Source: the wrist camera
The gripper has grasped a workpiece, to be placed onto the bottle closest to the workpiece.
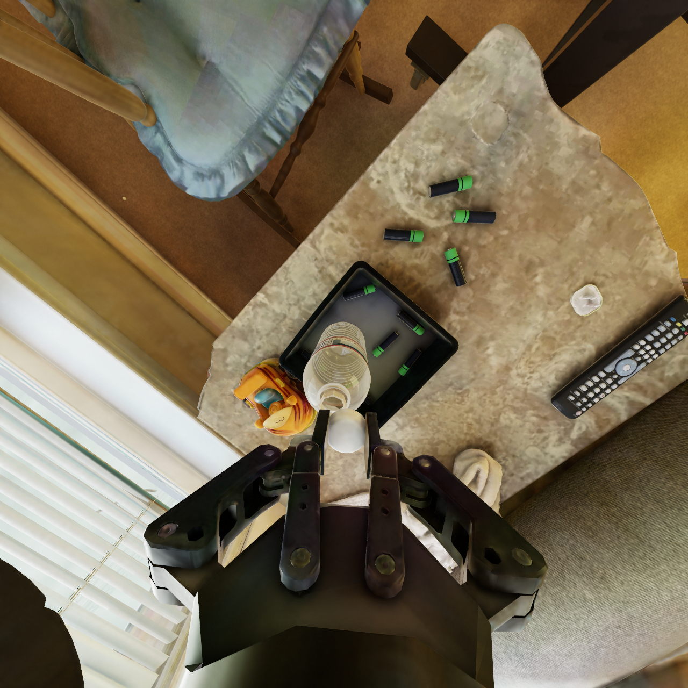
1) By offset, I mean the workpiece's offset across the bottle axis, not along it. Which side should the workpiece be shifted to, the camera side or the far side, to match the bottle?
The far side, 4.0 mm.

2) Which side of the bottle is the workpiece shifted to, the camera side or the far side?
The camera side, 4.0 mm.

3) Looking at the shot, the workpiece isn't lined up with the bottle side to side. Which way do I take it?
Left
